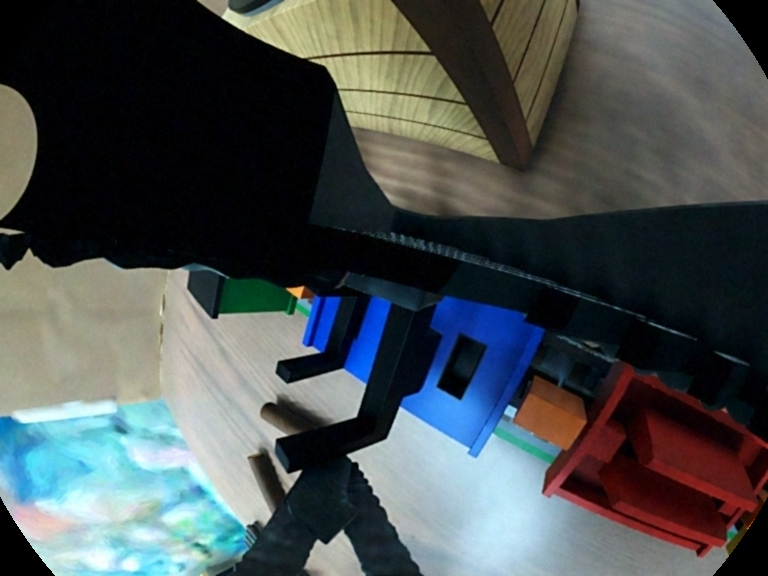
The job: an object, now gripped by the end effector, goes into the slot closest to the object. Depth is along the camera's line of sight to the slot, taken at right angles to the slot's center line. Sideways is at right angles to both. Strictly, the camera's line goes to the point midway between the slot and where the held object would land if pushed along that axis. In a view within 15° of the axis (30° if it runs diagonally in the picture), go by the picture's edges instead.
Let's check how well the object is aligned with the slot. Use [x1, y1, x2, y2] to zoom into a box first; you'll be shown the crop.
[280, 200, 560, 480]
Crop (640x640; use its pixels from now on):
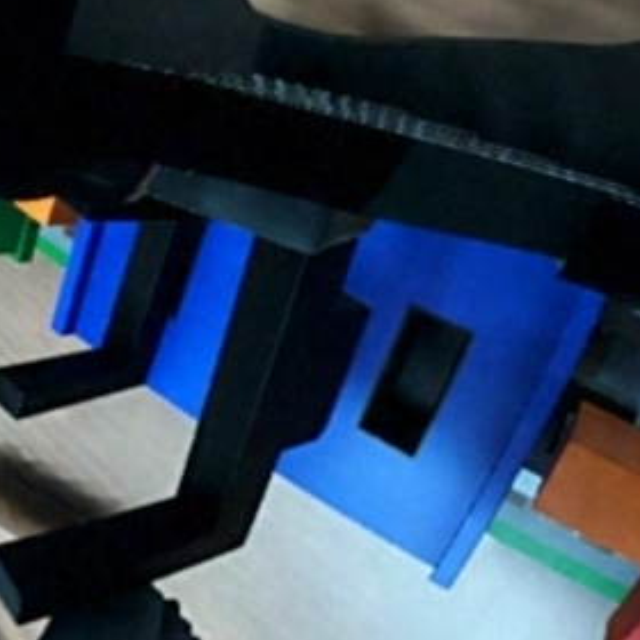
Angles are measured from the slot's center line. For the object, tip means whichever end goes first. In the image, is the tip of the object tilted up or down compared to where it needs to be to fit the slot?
down
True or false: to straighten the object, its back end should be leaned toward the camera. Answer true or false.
true
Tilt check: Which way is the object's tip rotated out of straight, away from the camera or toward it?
The tip is rotated 12° toward the camera.
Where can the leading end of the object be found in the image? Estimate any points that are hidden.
[332, 358]
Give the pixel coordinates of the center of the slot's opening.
[412, 383]
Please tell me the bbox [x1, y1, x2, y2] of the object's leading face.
[291, 279, 378, 433]
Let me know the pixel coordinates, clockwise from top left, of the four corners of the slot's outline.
[412, 310], [467, 336], [411, 453], [361, 425]
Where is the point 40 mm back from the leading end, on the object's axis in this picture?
[52, 415]
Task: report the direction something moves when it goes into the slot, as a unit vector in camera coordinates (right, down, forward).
[0.54, 0.02, 0.84]
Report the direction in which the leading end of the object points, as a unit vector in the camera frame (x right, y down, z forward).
[0.73, 0.02, 0.68]
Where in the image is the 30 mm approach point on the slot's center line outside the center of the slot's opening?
[334, 436]
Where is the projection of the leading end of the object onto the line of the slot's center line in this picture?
[355, 423]
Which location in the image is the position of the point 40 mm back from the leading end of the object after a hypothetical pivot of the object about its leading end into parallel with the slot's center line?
[123, 442]
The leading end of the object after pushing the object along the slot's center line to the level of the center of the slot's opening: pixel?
[394, 331]
